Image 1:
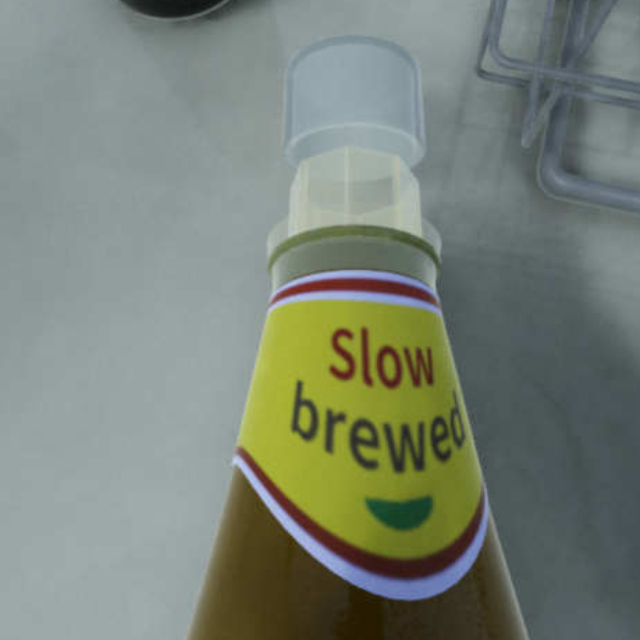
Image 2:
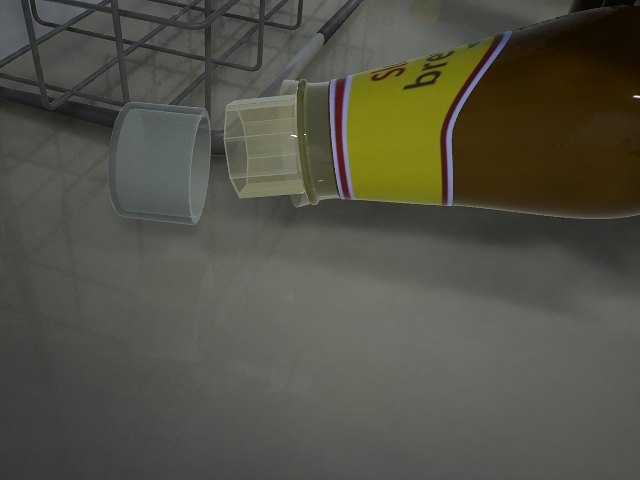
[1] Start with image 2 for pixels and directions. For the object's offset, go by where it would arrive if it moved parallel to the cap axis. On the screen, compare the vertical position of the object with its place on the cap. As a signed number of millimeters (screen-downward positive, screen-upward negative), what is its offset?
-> -5.9 mm
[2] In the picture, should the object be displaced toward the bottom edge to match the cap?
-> Yes
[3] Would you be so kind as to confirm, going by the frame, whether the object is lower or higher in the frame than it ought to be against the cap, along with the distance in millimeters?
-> Higher, 5.9 mm
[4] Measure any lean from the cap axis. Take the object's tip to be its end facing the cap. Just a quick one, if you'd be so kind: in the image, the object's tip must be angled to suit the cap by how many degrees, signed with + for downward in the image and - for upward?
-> -11°
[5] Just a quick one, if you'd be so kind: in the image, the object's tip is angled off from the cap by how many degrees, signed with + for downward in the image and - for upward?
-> +11°
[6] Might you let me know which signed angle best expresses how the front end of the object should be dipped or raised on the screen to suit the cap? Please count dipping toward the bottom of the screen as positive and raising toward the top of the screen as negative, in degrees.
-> -11°
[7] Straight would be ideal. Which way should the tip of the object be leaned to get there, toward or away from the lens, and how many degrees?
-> Toward the lens, 7°
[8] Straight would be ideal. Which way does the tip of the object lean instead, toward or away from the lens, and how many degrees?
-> Away from the lens, 7°
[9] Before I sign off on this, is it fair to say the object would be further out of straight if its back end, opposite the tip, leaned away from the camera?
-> No
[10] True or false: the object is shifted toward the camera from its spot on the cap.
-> True
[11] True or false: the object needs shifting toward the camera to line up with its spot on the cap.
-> False
